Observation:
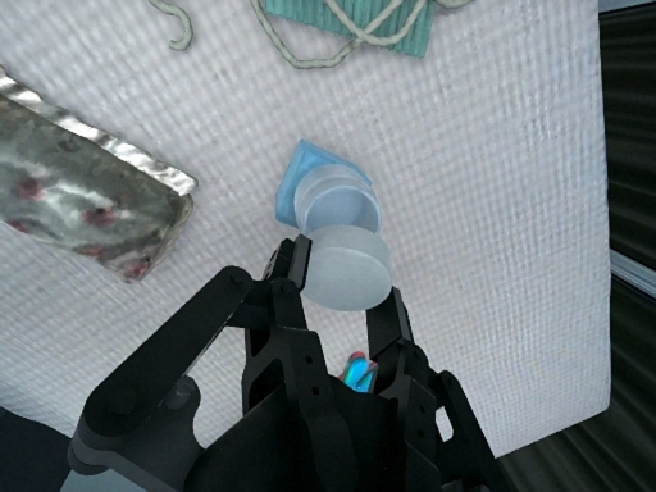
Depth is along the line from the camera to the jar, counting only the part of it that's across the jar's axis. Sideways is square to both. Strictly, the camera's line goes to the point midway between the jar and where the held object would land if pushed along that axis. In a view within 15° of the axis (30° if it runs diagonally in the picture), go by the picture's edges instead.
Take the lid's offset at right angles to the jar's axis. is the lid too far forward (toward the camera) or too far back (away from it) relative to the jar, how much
too far back, 15 mm
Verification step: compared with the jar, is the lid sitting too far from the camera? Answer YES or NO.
YES
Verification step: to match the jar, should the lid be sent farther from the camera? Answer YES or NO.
NO
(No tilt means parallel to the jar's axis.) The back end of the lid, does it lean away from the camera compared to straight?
Yes
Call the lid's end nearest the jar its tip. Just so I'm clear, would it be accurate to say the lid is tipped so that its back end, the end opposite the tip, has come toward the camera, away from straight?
No
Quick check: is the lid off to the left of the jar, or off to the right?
It's off to the left.
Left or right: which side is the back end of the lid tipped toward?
Left
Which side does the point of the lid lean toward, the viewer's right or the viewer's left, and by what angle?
The viewer's right, 21°
